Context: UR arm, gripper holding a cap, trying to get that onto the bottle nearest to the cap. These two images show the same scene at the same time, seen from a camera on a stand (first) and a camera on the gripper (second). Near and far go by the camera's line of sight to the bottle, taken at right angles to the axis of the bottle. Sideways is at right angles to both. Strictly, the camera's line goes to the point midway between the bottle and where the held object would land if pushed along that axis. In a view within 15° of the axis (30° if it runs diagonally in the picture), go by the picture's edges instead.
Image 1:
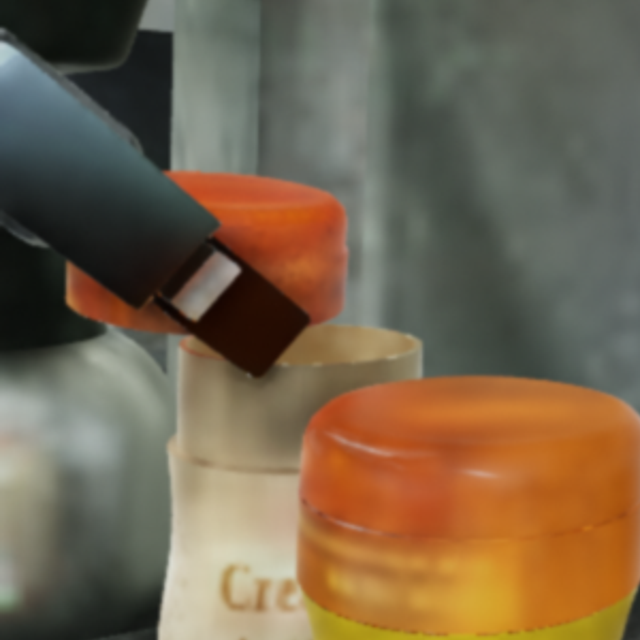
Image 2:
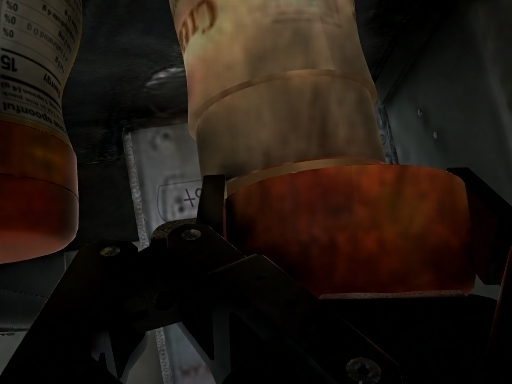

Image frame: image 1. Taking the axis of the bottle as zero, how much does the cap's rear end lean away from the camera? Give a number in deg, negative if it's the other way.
-6
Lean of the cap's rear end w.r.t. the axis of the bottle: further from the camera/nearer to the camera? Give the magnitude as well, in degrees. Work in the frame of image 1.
nearer, 6°
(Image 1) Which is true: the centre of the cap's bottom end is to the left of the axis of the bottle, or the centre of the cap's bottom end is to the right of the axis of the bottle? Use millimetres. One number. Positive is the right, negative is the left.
-26
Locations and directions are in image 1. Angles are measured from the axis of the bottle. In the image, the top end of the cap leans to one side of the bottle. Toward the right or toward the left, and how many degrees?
Toward the right, 2°
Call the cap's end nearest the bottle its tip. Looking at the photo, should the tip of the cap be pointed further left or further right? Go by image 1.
It should be pointed further right.
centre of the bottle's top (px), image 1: x=304, y=342
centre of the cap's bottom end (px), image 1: x=210, y=300
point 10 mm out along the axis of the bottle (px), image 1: x=305, y=309
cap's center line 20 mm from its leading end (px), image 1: x=215, y=233
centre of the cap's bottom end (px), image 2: x=339, y=201
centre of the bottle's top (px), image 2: x=295, y=189
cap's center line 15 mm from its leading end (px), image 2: x=343, y=247
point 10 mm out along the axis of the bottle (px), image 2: x=299, y=215
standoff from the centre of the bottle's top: 12 mm
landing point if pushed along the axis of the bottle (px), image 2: x=331, y=165
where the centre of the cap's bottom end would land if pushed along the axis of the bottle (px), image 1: x=209, y=341
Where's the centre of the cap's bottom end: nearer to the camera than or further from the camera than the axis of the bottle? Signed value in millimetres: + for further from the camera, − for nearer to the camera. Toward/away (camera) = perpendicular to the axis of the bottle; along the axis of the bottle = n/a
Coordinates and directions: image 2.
-22
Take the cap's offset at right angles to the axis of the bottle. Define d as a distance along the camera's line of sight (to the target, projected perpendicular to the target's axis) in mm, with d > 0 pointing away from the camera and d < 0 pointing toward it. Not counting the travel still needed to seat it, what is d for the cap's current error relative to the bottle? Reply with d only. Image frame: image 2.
-22
